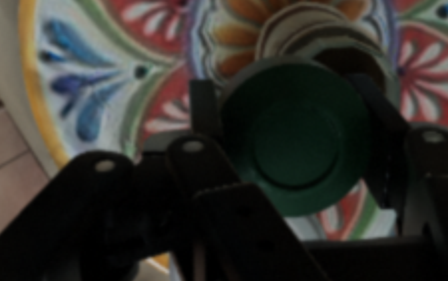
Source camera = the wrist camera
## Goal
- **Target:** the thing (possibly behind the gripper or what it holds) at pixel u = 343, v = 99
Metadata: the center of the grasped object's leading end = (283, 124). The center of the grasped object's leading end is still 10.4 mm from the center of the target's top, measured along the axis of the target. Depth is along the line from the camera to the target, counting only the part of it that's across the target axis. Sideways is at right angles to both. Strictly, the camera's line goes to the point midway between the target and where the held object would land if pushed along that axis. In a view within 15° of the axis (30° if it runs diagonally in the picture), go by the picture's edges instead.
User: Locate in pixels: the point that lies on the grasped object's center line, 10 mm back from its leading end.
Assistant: (290, 136)
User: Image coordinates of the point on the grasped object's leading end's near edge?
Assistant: (250, 63)
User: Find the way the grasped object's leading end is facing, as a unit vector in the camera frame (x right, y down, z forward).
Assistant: [-0.06, -0.17, 0.98]
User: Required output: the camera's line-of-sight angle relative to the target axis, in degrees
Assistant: 17
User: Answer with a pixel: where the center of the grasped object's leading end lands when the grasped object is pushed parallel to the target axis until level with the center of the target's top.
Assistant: (280, 114)
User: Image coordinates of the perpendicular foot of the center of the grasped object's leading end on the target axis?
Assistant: (350, 108)
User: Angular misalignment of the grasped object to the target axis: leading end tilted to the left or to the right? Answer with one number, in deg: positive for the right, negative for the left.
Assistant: -4
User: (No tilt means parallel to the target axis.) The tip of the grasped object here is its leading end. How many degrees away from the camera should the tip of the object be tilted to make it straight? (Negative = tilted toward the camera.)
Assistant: 4°
